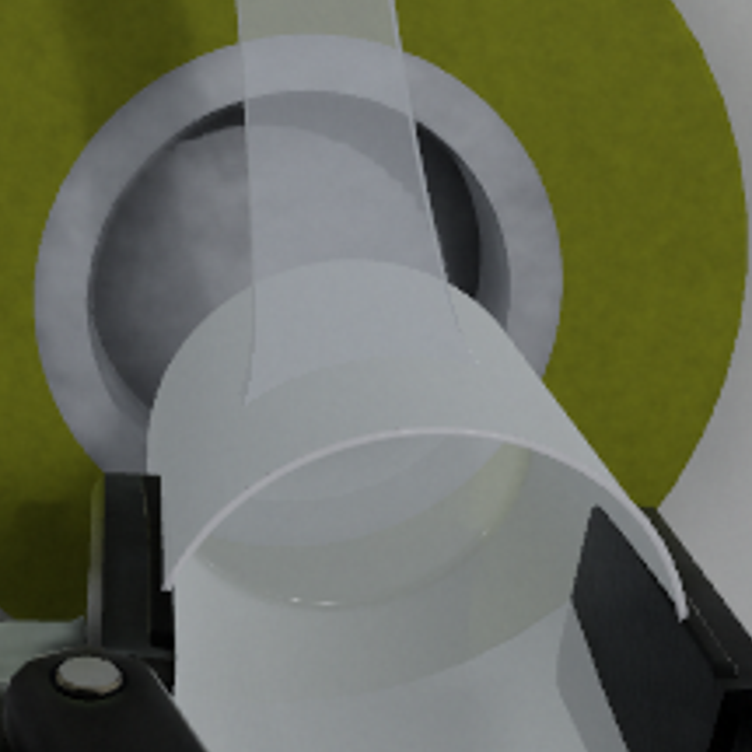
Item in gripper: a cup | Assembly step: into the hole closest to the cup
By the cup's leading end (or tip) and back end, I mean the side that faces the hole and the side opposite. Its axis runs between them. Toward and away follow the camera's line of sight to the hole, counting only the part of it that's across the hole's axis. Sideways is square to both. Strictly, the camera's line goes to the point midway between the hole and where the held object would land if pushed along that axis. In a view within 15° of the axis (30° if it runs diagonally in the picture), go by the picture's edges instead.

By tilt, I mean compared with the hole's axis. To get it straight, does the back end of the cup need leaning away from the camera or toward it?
Toward the camera
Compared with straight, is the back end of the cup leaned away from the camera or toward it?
Away from the camera
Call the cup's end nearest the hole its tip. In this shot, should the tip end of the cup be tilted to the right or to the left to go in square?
It should be tilted to the left.
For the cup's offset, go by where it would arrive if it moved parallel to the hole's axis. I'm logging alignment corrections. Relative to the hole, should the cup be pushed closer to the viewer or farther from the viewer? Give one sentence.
It should be pushed closer to the viewer.
